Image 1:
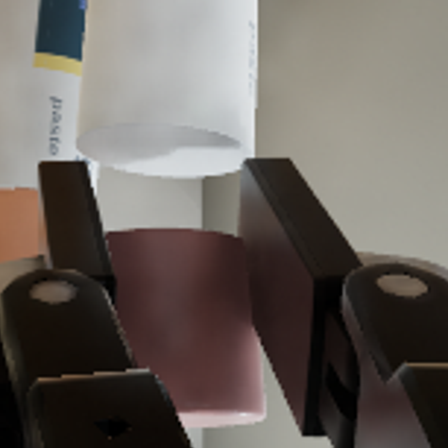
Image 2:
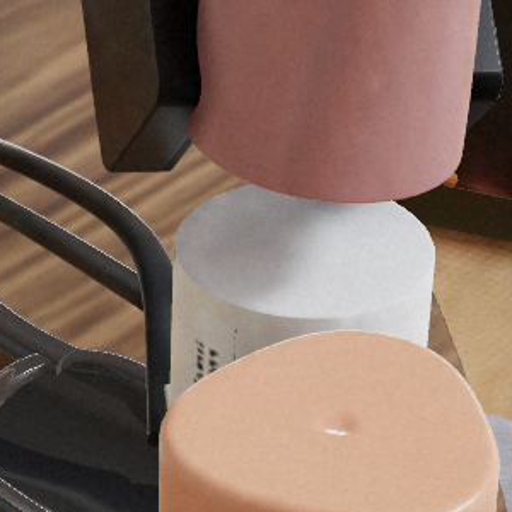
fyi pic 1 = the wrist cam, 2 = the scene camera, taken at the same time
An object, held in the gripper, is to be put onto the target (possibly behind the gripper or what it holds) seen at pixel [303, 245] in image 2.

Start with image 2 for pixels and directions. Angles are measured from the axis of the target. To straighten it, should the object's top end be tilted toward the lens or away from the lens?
Toward the lens, 3 degrees.
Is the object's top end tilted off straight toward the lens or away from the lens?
Away from the lens, 3 degrees.
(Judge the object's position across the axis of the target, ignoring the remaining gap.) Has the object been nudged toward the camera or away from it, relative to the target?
Toward it
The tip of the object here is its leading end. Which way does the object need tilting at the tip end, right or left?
Right
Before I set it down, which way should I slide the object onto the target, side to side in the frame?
Left
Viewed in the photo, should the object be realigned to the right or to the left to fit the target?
Left
